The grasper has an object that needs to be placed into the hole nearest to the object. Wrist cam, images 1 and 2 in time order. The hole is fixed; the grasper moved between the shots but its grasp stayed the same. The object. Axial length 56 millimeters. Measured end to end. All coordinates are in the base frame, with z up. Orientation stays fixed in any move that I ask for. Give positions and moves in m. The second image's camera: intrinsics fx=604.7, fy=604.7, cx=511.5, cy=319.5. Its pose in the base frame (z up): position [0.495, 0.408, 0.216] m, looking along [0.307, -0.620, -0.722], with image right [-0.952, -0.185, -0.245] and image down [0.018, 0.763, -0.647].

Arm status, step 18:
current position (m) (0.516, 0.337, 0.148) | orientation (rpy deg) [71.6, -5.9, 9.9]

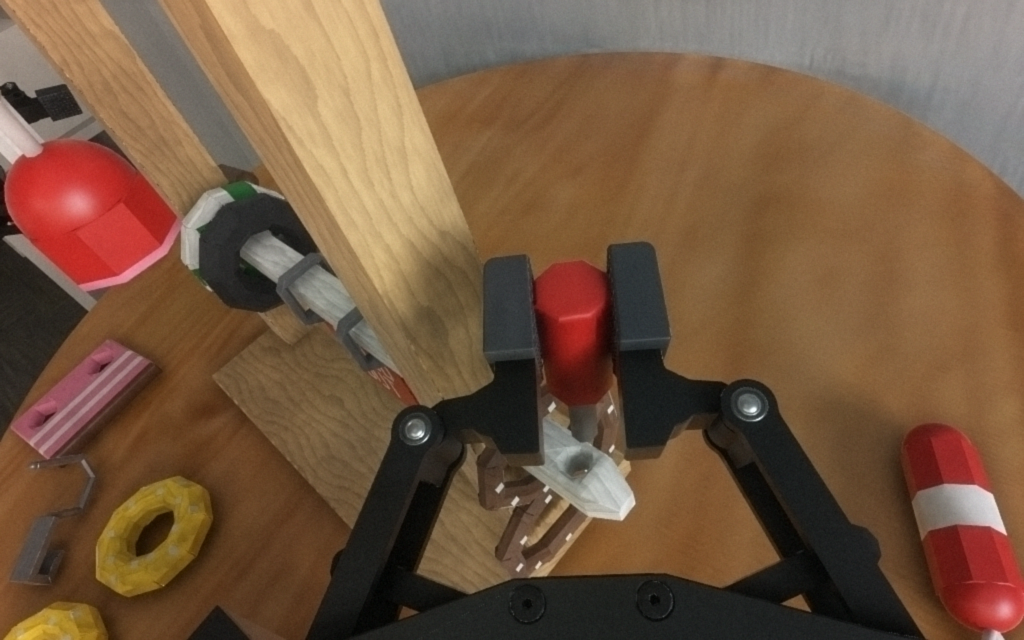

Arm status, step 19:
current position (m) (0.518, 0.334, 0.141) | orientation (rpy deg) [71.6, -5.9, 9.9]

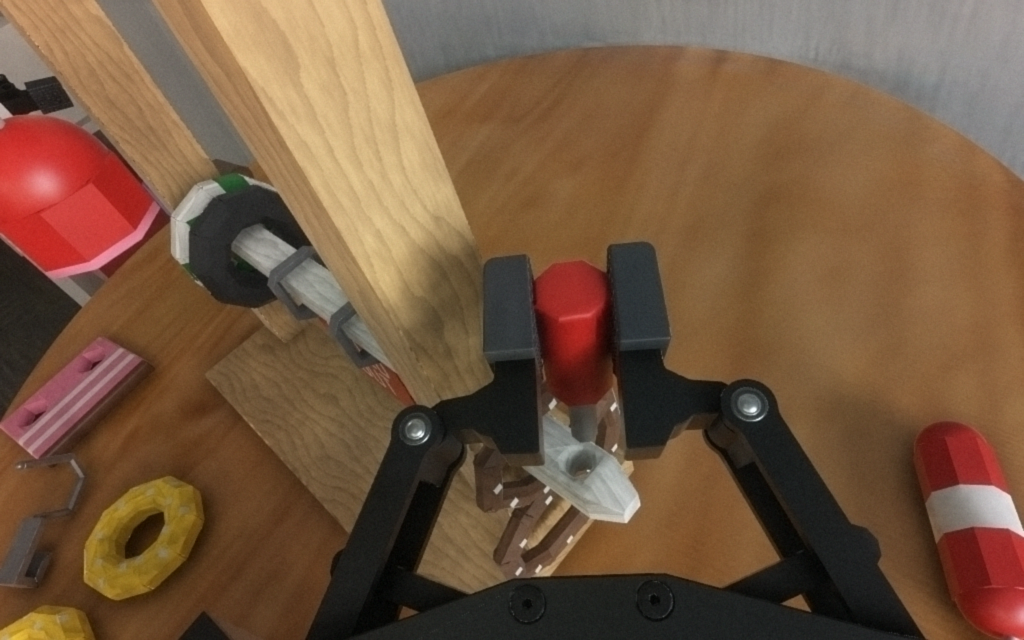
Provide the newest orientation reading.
[71.6, -5.9, 9.9]
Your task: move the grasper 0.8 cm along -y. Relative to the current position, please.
(0.000, -0.008, 0.000)
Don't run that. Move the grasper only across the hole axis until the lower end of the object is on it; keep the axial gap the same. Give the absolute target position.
(0.521, 0.335, 0.141)
